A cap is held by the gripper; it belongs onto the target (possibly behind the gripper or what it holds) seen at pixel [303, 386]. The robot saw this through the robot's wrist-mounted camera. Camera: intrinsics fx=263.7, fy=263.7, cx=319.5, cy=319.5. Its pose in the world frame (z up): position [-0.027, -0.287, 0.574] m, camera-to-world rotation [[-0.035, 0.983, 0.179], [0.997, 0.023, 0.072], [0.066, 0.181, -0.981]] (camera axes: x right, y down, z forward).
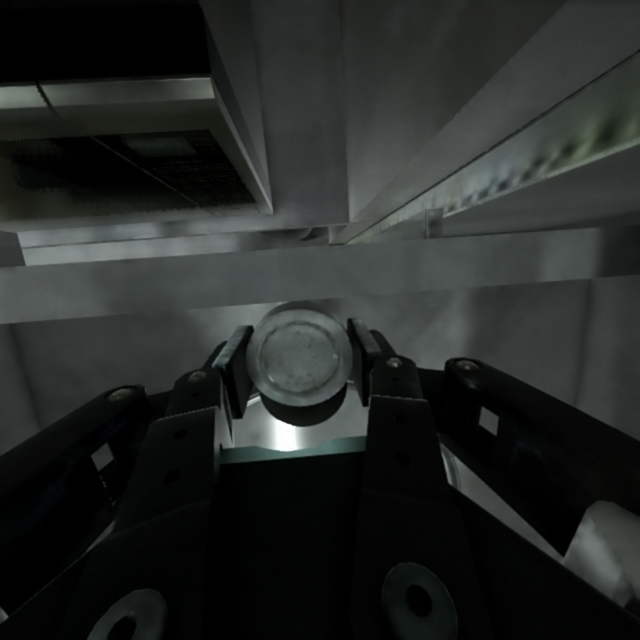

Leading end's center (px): (300, 347)
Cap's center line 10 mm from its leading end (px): (300, 357)
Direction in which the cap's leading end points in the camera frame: [-0.05, -0.32, 0.95]
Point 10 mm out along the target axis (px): (303, 397)
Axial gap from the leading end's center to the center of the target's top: 5.3 mm
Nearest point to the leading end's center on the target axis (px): (303, 392)
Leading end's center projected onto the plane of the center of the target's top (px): (301, 343)
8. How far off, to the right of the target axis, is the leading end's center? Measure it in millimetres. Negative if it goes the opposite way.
-1.1
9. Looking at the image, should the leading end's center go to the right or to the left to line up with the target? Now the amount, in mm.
1.1 mm right
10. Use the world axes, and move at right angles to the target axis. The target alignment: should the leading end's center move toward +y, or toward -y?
+y
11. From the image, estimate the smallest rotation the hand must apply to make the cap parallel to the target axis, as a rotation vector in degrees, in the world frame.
[-1, -8, 0]
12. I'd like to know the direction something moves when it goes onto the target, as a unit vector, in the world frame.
[0.00, 0.00, -1.00]
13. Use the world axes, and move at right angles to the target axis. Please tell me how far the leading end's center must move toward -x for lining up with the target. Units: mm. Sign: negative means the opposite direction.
-20.4
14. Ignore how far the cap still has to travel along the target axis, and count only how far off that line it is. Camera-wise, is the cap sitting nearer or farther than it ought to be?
nearer
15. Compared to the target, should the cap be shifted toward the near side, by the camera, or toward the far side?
Toward the far side, 20.4 mm.
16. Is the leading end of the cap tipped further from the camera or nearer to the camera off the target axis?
Nearer
